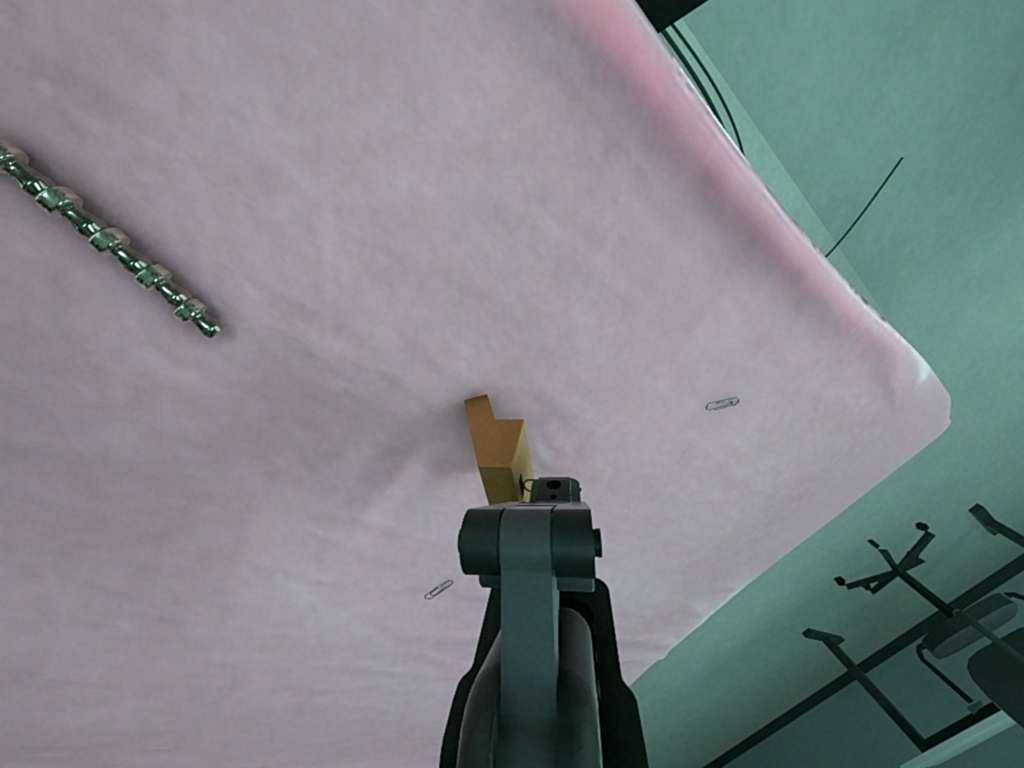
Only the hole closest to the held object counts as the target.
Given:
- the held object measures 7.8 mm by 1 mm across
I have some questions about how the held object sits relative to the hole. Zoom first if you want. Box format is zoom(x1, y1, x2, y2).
zoom(470, 430, 570, 530)
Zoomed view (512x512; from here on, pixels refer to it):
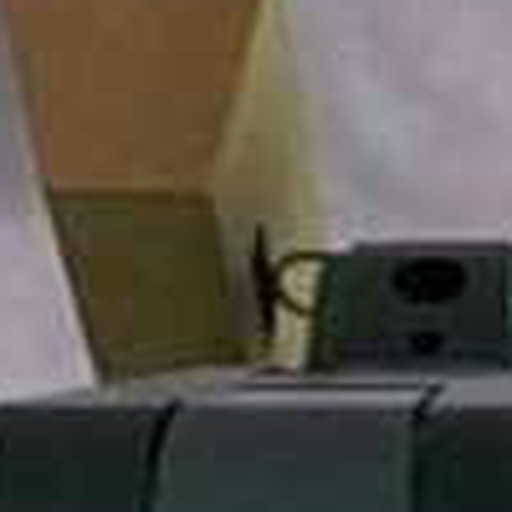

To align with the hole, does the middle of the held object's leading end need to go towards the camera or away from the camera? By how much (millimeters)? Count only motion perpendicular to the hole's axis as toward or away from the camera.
Hard to tell from this view: probably between 0.0 mm and 10.0 mm away. I'd look again from closer, or from another side.

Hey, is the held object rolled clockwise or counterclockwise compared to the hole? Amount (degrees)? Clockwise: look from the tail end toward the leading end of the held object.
Unclear from this view: probably between 19° clockwise and 10° counterclockwise. A closer look or another angle would help.

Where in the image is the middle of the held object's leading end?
(271, 283)

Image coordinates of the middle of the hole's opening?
(264, 285)

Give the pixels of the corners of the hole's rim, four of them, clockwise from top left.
(260, 212), (279, 306), (269, 357), (249, 262)

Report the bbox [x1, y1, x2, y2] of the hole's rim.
[249, 212, 279, 357]

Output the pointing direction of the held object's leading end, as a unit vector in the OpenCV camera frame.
[-0.97, 0.03, 0.25]

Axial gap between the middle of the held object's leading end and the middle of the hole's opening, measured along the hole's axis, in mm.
1.1 mm

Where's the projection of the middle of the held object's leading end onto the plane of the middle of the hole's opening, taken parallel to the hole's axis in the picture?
(260, 283)

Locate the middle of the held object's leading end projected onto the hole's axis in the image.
(276, 285)
